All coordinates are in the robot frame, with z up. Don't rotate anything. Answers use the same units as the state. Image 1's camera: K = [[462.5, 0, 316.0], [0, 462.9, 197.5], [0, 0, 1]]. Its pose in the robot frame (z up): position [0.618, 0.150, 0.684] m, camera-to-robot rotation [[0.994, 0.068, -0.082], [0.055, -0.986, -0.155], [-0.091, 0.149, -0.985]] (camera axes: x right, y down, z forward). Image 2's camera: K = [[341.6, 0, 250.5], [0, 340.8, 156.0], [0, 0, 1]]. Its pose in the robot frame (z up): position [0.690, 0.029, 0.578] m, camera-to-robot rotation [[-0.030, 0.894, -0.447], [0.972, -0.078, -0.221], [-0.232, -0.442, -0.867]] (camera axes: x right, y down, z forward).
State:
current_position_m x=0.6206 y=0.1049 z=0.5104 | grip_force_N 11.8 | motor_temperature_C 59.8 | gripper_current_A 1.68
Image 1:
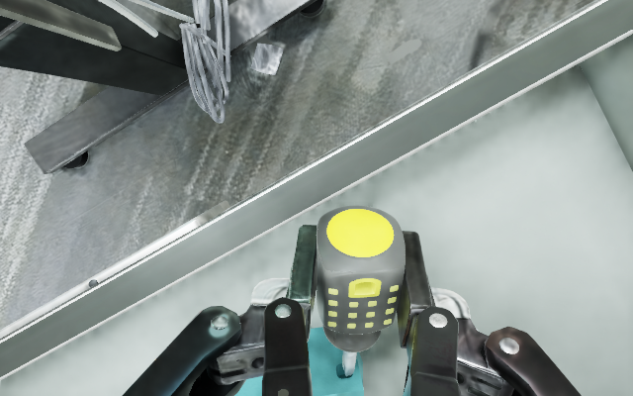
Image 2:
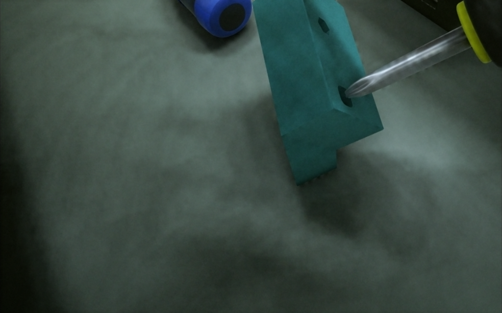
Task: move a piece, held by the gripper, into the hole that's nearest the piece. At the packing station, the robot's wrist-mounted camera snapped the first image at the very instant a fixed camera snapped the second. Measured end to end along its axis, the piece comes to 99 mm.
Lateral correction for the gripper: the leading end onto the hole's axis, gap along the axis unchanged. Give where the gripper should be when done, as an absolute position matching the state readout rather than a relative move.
x=0.6188 y=0.1061 z=0.5083
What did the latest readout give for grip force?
11.8 N
